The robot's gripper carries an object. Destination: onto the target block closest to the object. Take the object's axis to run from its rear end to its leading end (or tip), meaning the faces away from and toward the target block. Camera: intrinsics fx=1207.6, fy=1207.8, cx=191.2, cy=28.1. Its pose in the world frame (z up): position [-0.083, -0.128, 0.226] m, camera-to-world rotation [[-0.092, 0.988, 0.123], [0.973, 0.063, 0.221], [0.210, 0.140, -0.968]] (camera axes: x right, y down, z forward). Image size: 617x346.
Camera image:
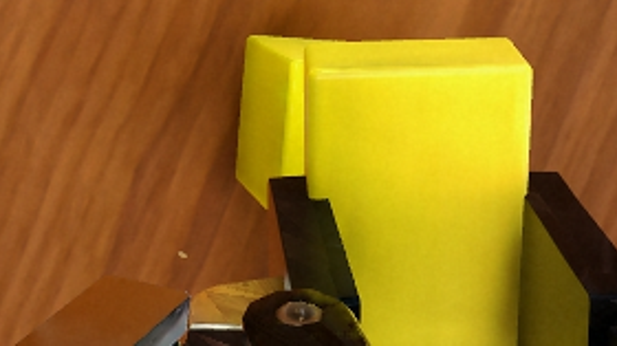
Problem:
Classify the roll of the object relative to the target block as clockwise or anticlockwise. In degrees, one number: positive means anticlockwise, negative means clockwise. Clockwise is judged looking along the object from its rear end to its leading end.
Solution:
+8
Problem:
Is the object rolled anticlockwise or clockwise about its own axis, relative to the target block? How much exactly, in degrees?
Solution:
Anticlockwise, 8°
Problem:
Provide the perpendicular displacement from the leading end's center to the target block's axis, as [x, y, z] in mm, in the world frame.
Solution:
[-5.5, 6.3, 0.0]
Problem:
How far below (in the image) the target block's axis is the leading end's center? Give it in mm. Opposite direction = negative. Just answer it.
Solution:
+4.9
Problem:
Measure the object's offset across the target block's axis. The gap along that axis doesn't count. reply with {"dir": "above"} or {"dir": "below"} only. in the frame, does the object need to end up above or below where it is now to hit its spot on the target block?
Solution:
{"dir": "above"}
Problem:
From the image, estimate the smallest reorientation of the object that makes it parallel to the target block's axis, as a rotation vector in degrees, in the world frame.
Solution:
[-11, -7, 0]
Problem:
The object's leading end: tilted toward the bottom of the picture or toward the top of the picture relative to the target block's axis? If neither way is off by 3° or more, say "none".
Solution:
Up
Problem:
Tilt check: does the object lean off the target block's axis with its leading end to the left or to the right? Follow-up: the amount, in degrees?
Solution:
Right, 12°
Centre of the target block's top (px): (362, 146)
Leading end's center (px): (403, 240)
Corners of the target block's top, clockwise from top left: (291, 58), (449, 67), (430, 230), (274, 226)
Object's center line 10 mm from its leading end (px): (415, 270)
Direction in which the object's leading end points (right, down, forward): [-0.01, -0.24, 0.97]
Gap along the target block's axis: 35.7 mm
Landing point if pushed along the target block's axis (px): (324, 176)
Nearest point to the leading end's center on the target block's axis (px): (447, 204)
